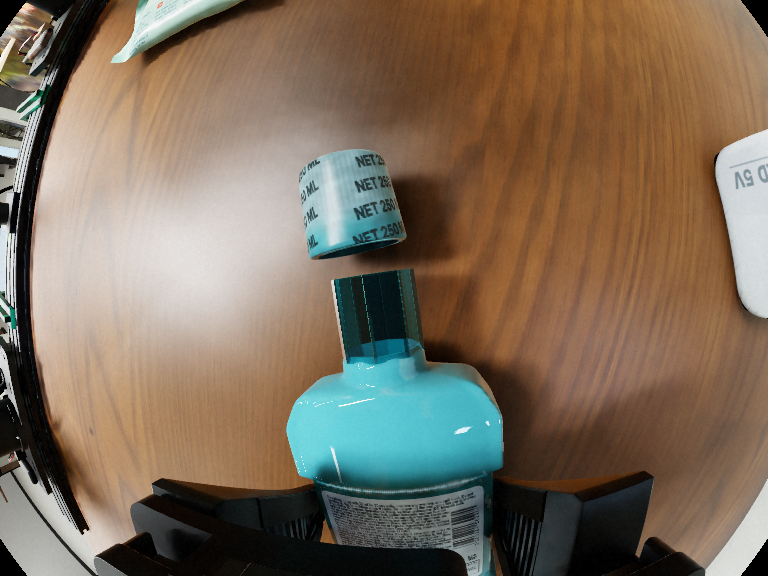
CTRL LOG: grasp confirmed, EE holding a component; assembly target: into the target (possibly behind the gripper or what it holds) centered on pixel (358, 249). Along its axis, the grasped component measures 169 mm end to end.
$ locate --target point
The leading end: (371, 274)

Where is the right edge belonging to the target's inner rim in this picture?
(398, 240)
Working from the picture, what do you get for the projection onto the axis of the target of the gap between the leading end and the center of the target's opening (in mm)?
9.0
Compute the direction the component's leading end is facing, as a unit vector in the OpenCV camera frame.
[-0.15, -0.99, -0.03]
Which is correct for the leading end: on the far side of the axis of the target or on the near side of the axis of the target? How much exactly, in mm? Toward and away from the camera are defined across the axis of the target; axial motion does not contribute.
Unclear from this view: somewhere between 8.0 mm to the near side and 6.0 mm to the far side. I'd look again from closer, or from another side.
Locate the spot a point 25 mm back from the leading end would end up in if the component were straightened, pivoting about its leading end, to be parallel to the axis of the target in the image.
(387, 348)
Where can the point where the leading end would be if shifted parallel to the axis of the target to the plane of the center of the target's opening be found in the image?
(365, 247)
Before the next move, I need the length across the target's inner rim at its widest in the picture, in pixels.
83
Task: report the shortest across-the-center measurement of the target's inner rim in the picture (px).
8
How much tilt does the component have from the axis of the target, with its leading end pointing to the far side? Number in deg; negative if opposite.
0
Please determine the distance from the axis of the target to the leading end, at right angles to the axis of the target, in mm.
3.5
